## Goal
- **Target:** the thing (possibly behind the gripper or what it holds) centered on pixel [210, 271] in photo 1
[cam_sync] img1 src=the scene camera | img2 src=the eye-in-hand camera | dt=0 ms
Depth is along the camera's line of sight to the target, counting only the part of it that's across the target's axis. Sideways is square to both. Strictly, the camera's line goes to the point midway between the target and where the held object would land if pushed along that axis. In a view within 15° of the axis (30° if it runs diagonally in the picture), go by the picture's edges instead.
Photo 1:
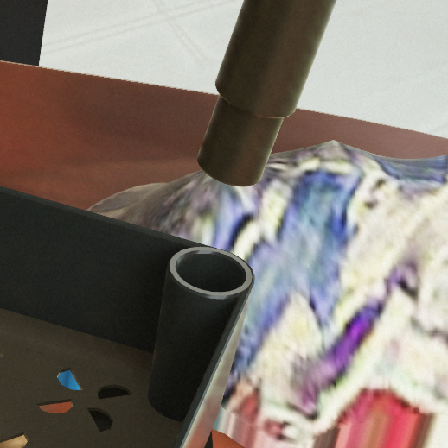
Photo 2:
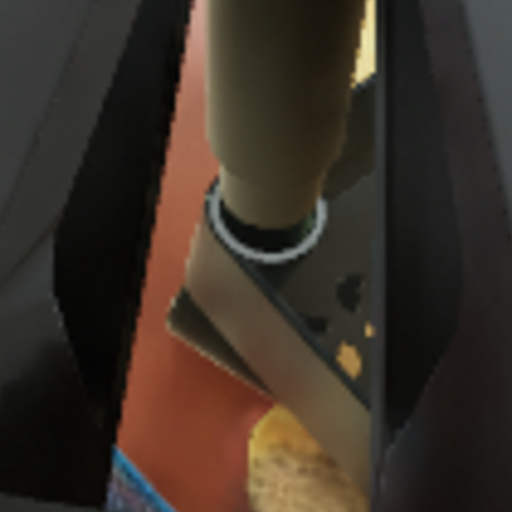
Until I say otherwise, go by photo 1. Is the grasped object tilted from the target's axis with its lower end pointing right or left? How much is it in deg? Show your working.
Lower end at [228, 169]
30 mm back along its center line: [275, 39]
If it were straight, that would be at [255, 39]
The difference has a component of 19.8 px right
At about 5.19 px/mm, that's 19.8 / 5.19 = 3.8 mm
Its back end leans asin(3.8 / 30) = 7° that way, so its lower end points left
=> Left, 7°
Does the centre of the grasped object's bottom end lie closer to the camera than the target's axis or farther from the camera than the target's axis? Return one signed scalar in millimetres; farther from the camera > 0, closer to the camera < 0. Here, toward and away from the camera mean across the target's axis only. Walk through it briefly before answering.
Photo 1: lower end at [228, 169], target at [210, 271]
Photo 2: lower end at [270, 185], target at [267, 209]
Let g be the gap along the axis, d the offset away from photo 1's camera, and s the offset to the right in photo 1
s ≈ -0.7 mm
In photo 1 it looks 20.7 mm out along the axis: 0.83 g + 0.56 d = 20.7
In photo 2 it looks 3.2 mm out along the axis: 0.39 g - 0.87 d + 0.3 s = 3.2
Solving: g = 21.2 mm, d = 5.6 mm
=> 5.6
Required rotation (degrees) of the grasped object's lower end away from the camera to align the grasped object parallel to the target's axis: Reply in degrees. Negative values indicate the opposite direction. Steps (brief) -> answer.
Lower end at [228, 169]
30 mm back along its center line: [275, 39]
If it were straight, that would be at [255, 39]
The difference has a component of 5.0 px farther from the camera
At about 2.38 px/mm, that's 5.0 / 2.38 = 2.1 mm
Its back end leans asin(2.1 / 30) = 4° that way, so its lower end points closer to the camera
=> 4
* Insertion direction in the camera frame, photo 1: [-0.16, 0.81, 0.56]
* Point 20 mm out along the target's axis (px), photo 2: [293, 160]
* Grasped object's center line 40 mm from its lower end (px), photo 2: [283, 39]
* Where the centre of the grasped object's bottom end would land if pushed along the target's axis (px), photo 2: [245, 235]
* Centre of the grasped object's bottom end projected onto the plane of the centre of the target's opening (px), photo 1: [210, 255]
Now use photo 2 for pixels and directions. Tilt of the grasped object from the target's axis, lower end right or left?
Right
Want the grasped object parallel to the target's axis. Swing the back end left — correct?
No
